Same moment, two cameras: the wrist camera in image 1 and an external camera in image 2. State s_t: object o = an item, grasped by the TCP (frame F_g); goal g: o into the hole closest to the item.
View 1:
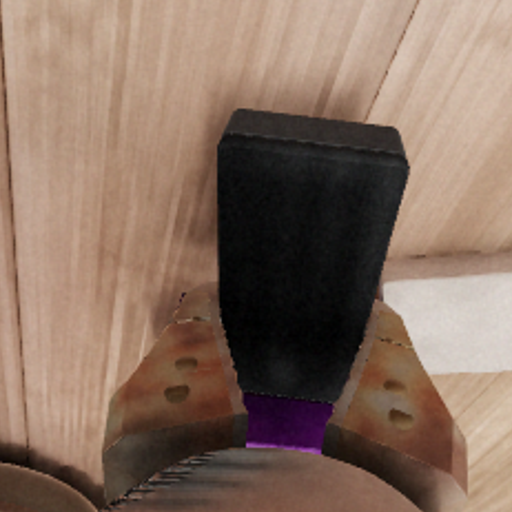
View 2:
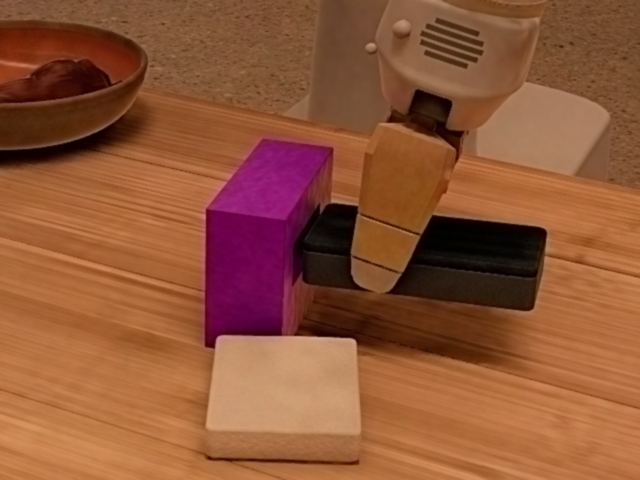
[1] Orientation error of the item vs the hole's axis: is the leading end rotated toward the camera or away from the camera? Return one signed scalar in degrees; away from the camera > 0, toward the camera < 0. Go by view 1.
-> 1

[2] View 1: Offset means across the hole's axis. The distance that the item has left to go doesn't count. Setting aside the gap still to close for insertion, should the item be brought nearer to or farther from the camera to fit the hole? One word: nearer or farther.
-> farther

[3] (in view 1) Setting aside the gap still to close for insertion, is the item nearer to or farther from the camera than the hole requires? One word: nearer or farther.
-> nearer

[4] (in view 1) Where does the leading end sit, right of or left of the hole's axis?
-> right

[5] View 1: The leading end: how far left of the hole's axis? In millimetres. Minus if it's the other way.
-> -3
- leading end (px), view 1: [285, 374]
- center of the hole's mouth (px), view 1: [280, 374]
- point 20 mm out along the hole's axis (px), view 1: [284, 348]
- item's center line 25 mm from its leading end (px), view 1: [289, 342]
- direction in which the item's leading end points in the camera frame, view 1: [-0.08, 0.80, 0.60]
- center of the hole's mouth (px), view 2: [306, 243]
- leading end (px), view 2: [313, 241]
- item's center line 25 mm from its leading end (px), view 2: [355, 246]
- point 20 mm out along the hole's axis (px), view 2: [340, 248]
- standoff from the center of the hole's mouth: 5 mm
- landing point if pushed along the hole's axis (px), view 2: [305, 240]
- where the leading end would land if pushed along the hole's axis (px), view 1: [284, 380]
